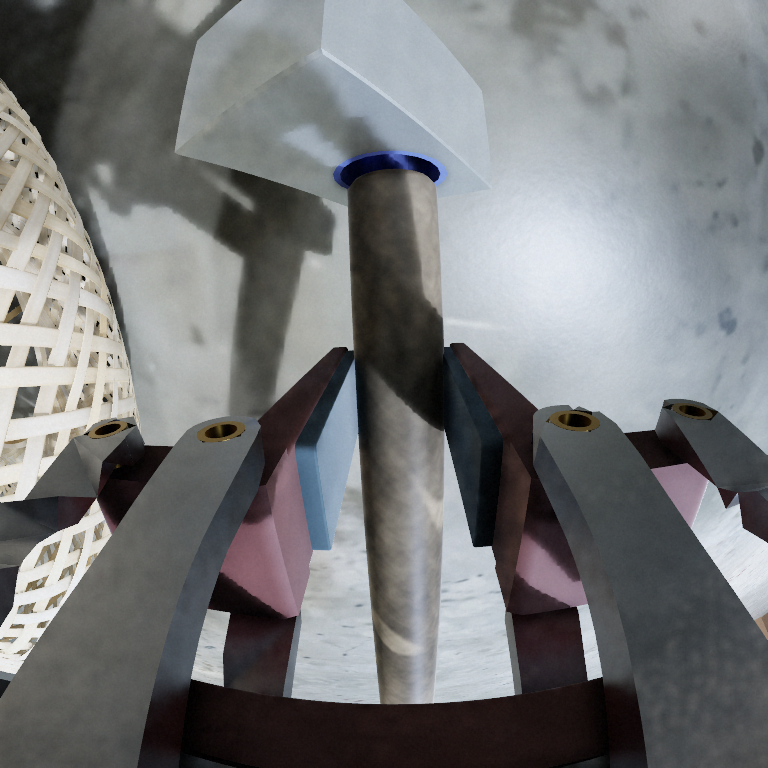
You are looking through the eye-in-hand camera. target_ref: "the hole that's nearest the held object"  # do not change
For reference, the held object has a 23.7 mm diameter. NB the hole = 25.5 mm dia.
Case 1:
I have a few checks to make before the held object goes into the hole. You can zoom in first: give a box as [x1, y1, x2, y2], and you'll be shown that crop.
[100, 70, 490, 460]
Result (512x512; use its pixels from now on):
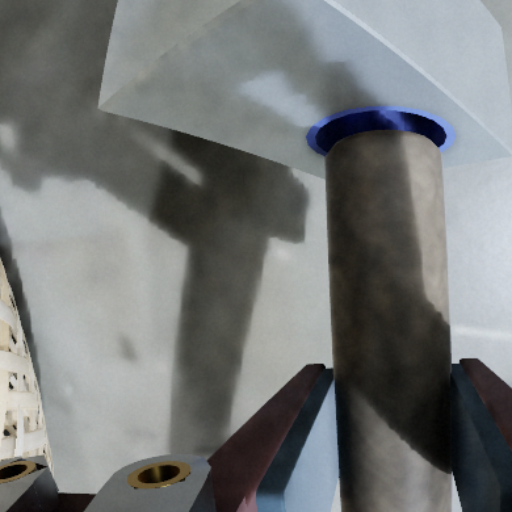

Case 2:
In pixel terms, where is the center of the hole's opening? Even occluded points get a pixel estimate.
[380, 138]

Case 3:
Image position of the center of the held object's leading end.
[383, 149]

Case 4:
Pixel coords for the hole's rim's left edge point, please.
[315, 141]

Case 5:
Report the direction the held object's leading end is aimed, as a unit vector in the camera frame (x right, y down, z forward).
[-0.04, -0.99, -0.13]

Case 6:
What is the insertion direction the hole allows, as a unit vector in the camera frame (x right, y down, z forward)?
[-0.02, -0.99, -0.11]

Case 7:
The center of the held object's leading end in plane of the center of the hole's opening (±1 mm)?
Yes

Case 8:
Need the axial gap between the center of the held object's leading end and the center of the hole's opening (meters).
0.0004 m

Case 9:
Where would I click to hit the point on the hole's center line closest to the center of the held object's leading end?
[380, 140]

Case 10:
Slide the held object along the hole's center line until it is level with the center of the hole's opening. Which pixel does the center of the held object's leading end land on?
[383, 148]

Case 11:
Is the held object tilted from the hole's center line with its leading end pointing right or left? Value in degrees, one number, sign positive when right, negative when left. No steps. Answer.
-1

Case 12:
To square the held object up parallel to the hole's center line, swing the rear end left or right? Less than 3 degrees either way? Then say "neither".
neither

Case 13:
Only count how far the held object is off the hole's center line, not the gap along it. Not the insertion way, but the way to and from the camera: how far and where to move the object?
4.8 mm closer to the camera

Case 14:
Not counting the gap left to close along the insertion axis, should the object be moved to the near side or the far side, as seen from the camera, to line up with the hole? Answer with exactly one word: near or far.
near

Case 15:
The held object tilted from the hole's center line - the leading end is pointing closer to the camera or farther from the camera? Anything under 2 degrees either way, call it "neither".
neither
